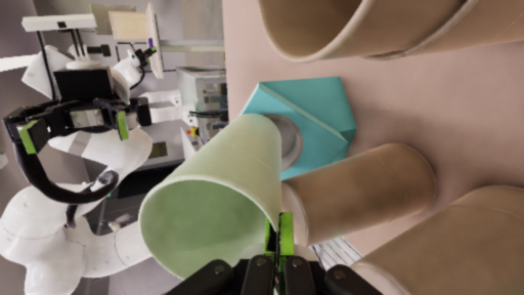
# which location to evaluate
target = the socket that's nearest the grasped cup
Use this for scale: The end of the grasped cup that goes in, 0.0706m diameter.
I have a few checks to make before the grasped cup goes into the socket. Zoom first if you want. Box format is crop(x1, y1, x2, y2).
crop(150, 20, 390, 260)
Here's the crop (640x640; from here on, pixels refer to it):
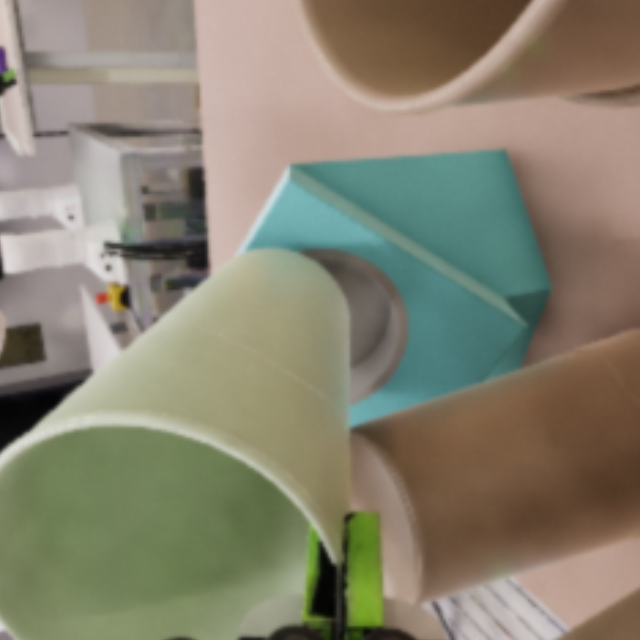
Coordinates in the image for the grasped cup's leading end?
x=275, y=318
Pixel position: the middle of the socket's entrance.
x=320, y=334
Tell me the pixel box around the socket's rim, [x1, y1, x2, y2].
[242, 258, 398, 402]
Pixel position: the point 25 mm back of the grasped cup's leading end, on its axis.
x=264, y=341
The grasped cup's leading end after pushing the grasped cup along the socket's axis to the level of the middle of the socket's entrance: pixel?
x=275, y=313
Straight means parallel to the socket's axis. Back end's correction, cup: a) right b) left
a
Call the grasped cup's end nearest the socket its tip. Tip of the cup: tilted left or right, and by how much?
Right by 8°
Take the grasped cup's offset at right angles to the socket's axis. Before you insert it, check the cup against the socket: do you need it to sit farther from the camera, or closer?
Farther
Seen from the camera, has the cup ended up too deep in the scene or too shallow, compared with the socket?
Too shallow
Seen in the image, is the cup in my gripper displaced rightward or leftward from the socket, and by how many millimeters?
Leftward, 20.7 mm
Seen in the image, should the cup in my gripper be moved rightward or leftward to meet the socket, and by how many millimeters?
Rightward, 20.7 mm
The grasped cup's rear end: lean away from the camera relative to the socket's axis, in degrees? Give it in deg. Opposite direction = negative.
1
